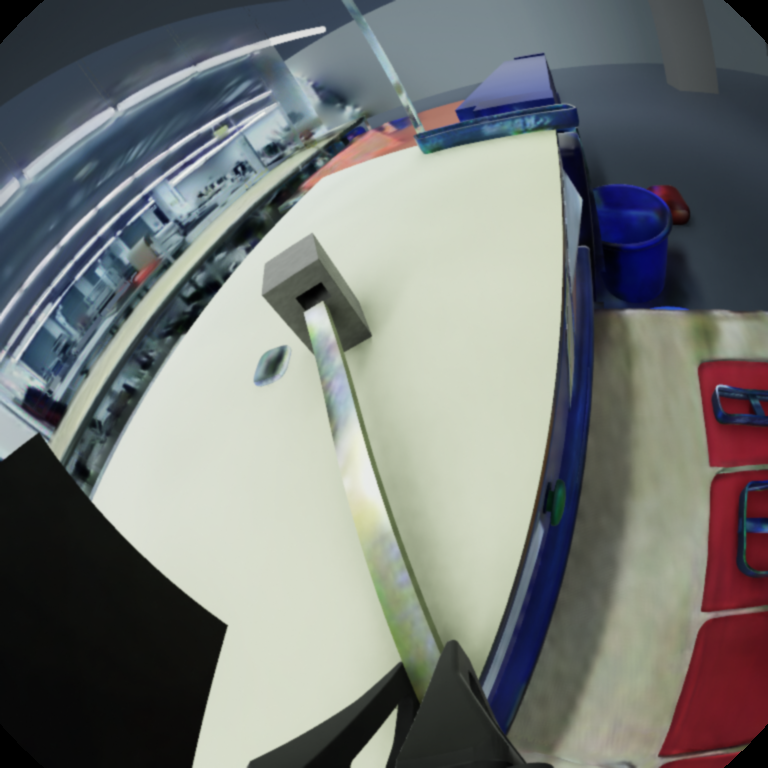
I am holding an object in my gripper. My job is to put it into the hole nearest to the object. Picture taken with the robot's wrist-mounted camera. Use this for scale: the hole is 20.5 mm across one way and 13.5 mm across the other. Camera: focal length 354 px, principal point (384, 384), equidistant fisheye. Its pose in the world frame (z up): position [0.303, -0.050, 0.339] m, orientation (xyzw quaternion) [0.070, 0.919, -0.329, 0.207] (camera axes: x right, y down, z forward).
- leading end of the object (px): (316, 310)
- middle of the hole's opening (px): (313, 297)
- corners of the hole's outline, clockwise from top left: (295, 298), (321, 281), (331, 296), (306, 311)
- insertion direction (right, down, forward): [-0.24, -0.67, 0.70]
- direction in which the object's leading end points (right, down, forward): [-0.31, -0.73, 0.60]
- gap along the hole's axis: 7.3 mm
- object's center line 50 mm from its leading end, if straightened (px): (324, 356)
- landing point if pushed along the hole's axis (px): (315, 304)
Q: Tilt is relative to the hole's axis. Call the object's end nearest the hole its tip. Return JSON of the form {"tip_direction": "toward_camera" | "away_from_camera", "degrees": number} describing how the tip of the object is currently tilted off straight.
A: {"tip_direction": "toward_camera", "degrees": 7}
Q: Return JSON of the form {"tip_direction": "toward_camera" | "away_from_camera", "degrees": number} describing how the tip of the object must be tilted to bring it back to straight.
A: {"tip_direction": "away_from_camera", "degrees": 7}
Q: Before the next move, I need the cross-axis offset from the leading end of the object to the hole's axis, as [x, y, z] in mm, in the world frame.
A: [-2.1, -0.6, 5.8]
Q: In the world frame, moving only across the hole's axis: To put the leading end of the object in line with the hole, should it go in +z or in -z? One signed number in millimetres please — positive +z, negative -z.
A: +5.8
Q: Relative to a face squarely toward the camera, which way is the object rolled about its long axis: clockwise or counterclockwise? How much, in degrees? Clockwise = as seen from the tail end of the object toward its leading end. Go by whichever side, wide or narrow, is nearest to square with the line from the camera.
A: counterclockwise, 17°
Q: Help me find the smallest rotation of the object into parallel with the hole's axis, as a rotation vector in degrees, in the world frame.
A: [8, 2, -1]
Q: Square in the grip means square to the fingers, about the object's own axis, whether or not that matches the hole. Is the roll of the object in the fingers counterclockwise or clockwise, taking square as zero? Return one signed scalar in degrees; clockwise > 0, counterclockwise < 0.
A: +2
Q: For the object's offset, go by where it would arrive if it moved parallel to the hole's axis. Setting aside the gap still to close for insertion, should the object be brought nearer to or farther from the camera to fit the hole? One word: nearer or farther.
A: nearer
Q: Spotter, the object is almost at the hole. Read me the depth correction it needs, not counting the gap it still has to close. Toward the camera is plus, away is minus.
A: +6.2 mm
